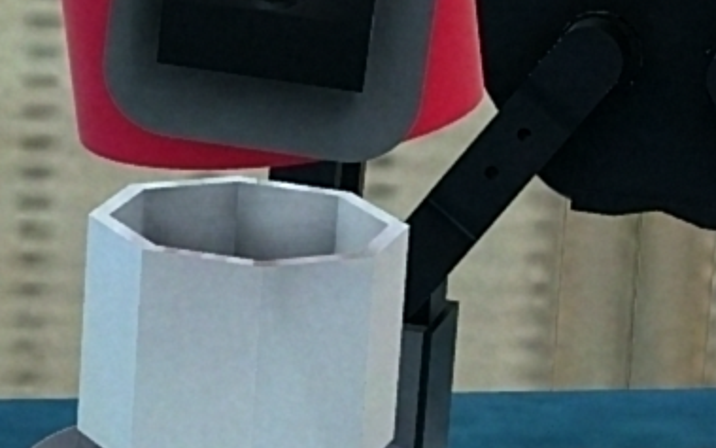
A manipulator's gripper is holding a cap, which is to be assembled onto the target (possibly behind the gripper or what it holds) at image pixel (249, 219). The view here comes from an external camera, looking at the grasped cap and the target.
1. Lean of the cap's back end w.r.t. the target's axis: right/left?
Left
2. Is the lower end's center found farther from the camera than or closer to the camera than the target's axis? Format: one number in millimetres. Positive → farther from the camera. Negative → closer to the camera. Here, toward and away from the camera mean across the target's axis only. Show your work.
Lower end at (281, 111), target at (249, 219)
Gap along the axis ≈ 12.5 mm
Pushed straight on, it lands at (270, 272)
Its miss has a component of 51.4 px closer to the camera
Scale that way ≈ 3.73 px/mm
Offset = 51.4 / 3.73 = 13.8 mm
Final answer: -13.8
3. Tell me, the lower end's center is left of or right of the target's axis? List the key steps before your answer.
Lower end at (281, 111), target at (249, 219)
Gap along the axis ≈ 12.5 mm
Pushed straight on, it lands at (270, 272)
Its miss has a component of 25.0 px right
Scale that way ≈ 13.12 px/mm
Offset = 25.0 / 13.12 = 1.9 mm
Final answer: Right
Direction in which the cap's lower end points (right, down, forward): [0.11, 0.96, 0.25]
